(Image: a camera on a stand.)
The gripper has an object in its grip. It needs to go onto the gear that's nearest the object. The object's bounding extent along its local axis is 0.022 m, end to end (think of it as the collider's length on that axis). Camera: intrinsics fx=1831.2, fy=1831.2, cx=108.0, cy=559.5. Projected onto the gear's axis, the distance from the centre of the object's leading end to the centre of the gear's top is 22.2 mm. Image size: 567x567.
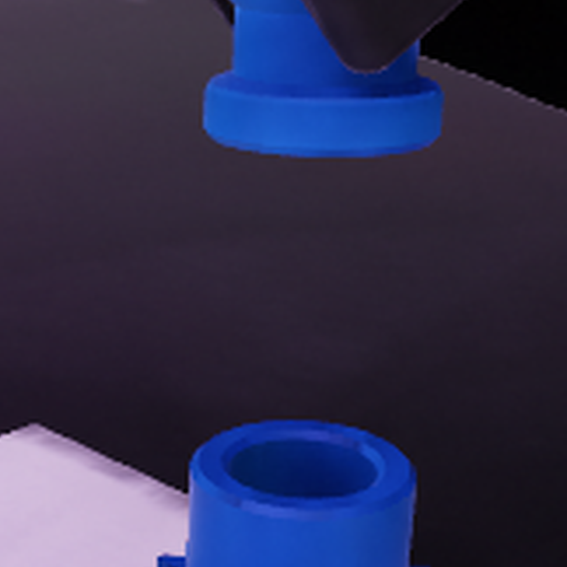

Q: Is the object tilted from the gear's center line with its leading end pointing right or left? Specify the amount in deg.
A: right, 1°

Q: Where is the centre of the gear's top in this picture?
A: (303, 462)

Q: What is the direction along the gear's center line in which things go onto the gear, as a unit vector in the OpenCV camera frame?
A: [-0.01, 0.88, 0.47]

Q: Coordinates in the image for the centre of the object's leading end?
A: (321, 137)

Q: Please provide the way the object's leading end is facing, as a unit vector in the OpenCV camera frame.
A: [-0.01, 0.92, 0.38]

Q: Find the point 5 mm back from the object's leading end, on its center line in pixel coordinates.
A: (325, 53)

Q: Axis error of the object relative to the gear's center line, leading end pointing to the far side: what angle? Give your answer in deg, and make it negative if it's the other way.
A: -5
